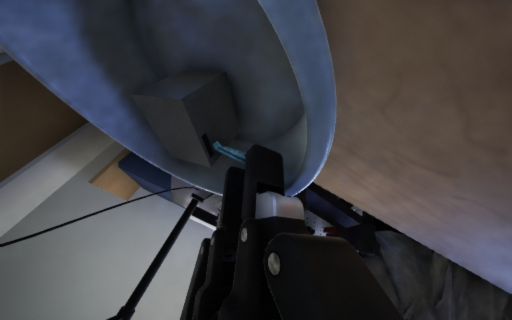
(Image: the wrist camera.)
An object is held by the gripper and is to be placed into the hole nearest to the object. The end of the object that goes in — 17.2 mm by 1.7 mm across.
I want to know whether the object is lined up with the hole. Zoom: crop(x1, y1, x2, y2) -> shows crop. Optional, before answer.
crop(170, 100, 270, 200)
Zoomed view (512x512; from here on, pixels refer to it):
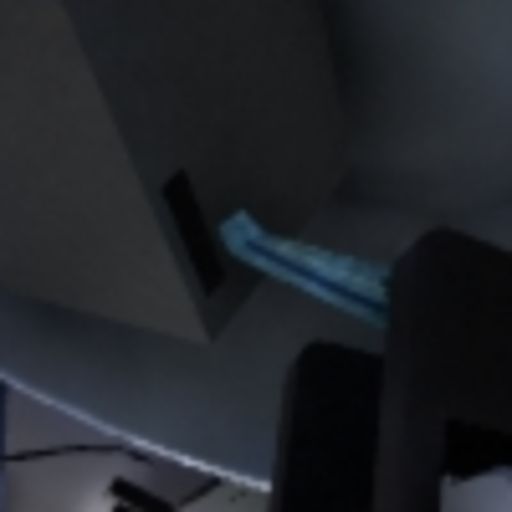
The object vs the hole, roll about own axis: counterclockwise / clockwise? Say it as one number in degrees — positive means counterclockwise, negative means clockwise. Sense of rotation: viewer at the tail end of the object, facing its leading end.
-4.1
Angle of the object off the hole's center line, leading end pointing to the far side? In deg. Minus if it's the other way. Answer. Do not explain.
-0.6
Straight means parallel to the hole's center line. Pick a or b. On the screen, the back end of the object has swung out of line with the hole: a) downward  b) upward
a
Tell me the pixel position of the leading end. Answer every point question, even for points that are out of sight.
(222, 230)
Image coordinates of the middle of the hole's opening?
(196, 236)
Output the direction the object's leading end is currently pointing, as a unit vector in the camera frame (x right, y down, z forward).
[-0.88, -0.37, 0.30]
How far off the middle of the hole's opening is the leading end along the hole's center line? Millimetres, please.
2.8 mm
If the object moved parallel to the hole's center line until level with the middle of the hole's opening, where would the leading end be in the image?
(206, 226)
